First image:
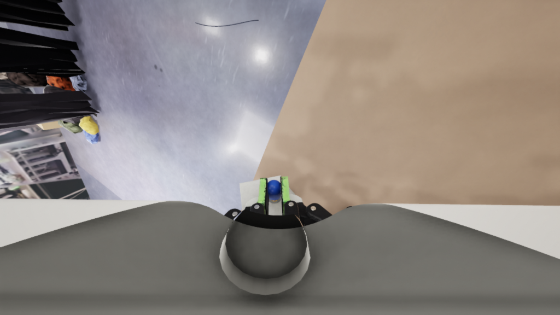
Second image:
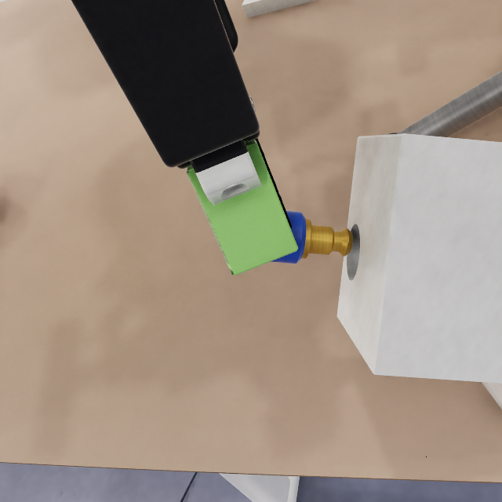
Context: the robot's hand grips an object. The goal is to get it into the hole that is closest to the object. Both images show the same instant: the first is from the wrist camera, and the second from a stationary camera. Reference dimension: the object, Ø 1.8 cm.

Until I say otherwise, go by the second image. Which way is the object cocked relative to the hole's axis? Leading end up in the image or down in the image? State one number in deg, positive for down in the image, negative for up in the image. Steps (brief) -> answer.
Leading end at (350, 242)
10 mm back along its center line: (322, 240)
If it were straight, that would be at (321, 240)
The difference has a component of 0.3 px up in the image
At about 2.88 px/mm, that's 0.3 / 2.88 = 0.1 mm
Its tail end leans asin(0.1 / 10) = 1° that way, so its leading end points down in the image
=> 1
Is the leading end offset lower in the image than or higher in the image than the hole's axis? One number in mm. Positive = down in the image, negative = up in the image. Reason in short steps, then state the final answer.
Leading end at (350, 242), hole at (353, 252)
Gap along the axis ≈ 1.5 mm
Pushed straight in, it lands at (354, 243)
Its miss has a component of 9.3 px up in the image
Scale that way ≈ 2.87 px/mm
Offset = 9.3 / 2.87 = 3.2 mm
=> -3.2
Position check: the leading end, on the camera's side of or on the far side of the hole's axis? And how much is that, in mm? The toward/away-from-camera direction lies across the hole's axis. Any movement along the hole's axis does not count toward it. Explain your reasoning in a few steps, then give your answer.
The second image: leading end at (350, 242), hole at (353, 252)
The first image: leading end at (274, 198), hole at (274, 196)
Let g be the gap along the axis, d the offset away from the second image's camera, and s the offset downward in the second image
s ≈ -3.2 mm
In the second image it looks 1.2 mm out along the axis: 0.98 g + 0.22 d = 1.2
In the first image it looks 0.1 mm across the axis (right is positive): 0.93 d - 0.35 s = 0.1
Solving: g = 1.5 mm, d = -1.1 mm
=> Camera's side, 1.1 mm
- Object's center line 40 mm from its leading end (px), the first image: (273, 186)
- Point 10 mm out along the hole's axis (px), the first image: (274, 193)
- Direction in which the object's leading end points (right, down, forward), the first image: [-0.01, 0.54, 0.84]
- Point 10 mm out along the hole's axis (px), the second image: (324, 250)
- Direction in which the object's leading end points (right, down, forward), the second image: [0.99, 0.09, 0.08]
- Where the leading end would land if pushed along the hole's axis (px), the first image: (274, 198)
